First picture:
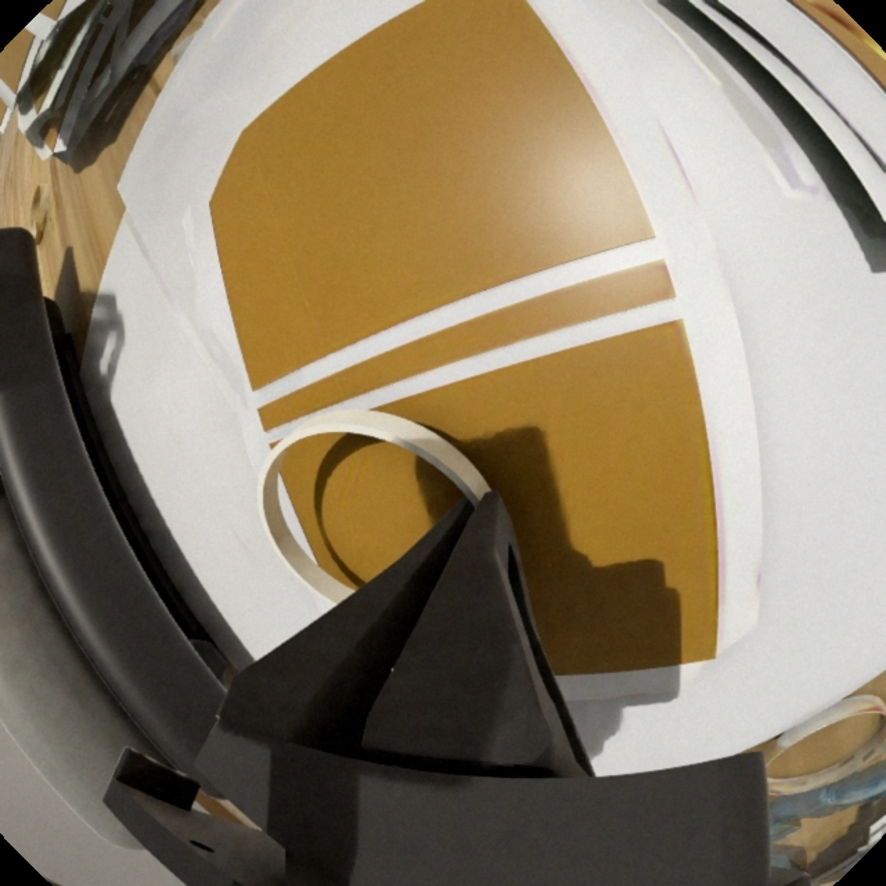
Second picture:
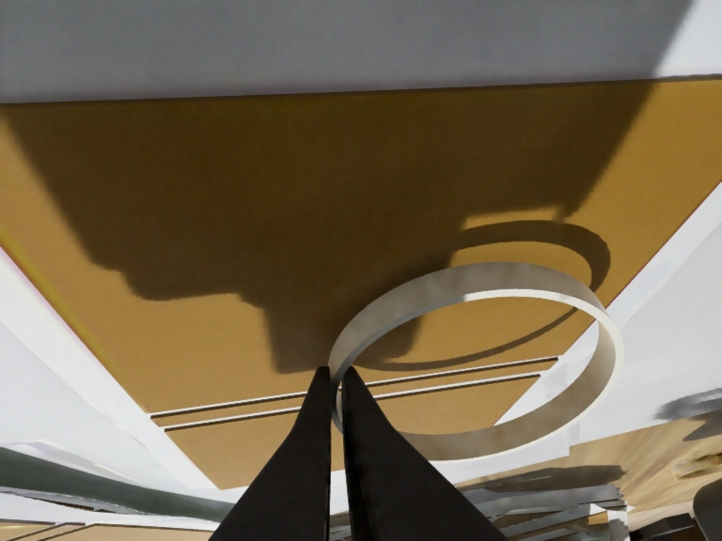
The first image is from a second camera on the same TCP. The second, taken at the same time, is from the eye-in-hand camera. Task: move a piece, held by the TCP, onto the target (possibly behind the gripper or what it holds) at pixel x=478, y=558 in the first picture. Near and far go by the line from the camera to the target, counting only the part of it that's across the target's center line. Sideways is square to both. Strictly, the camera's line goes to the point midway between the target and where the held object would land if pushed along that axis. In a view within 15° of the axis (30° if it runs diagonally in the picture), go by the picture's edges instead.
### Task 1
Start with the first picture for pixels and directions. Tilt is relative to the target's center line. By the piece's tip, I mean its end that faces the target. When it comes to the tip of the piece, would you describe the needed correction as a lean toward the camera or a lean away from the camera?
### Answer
Away
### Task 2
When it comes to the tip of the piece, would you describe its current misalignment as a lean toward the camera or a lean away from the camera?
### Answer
Toward
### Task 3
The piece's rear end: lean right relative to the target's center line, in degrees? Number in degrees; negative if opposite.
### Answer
+13
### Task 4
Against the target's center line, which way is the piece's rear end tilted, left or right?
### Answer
right
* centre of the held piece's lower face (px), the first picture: (378, 526)
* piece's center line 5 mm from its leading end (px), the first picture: (372, 536)
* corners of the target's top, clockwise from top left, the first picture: (265, 444), (683, 316), (717, 661), (367, 665)
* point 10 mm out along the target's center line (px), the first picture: (467, 575)
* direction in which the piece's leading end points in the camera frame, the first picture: [0.24, -0.45, 0.86]
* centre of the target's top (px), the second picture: (385, 294)
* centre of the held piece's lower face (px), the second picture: (465, 366)
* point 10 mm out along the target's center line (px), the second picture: (393, 327)
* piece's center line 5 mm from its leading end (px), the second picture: (469, 381)
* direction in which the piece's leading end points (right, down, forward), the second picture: [-0.08, -0.66, 0.75]
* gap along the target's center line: 13.5 mm
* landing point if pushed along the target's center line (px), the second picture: (452, 327)
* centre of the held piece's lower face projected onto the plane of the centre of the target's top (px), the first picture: (398, 509)
